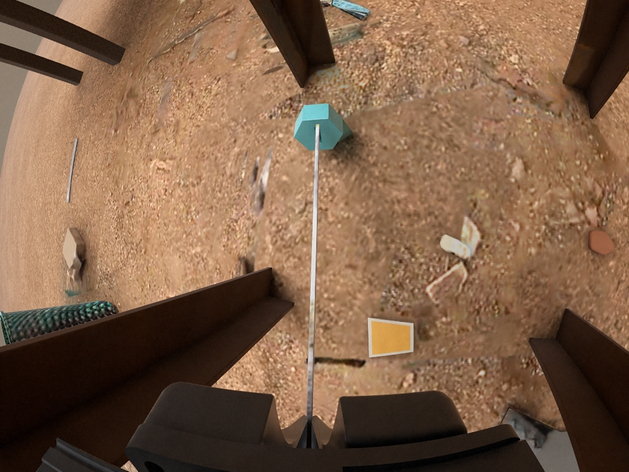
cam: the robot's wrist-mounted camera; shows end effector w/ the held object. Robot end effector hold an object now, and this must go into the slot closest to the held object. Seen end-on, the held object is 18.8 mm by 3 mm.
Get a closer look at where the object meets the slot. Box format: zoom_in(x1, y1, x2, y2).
zoom_in(270, 60, 390, 180)
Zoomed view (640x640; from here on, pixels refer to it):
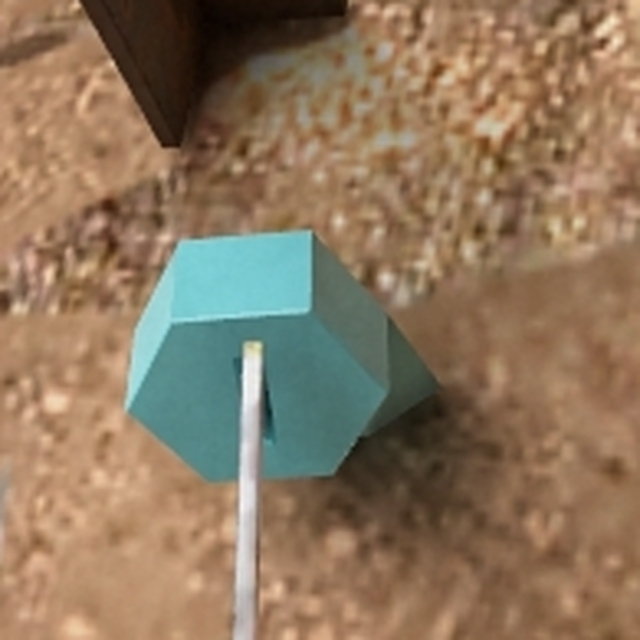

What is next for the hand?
Turn the object 7° anticlockwise, as seen from its rear end. Move the object 11.4 mm further from the camera. Then push it straight in.

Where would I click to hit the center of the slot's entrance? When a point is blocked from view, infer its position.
(255, 402)

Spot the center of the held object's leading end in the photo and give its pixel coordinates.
(253, 386)

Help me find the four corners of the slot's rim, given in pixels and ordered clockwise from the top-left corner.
(232, 357), (262, 355), (277, 444), (249, 446)

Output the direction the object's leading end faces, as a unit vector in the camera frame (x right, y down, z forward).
[0.03, -0.88, 0.47]

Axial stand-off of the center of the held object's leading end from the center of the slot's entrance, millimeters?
8.5 mm

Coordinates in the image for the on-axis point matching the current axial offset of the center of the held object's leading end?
(253, 437)

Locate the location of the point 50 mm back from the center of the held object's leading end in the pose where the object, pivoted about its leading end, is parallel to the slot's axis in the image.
(240, 637)

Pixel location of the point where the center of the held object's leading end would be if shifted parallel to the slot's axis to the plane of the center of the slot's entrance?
(255, 351)
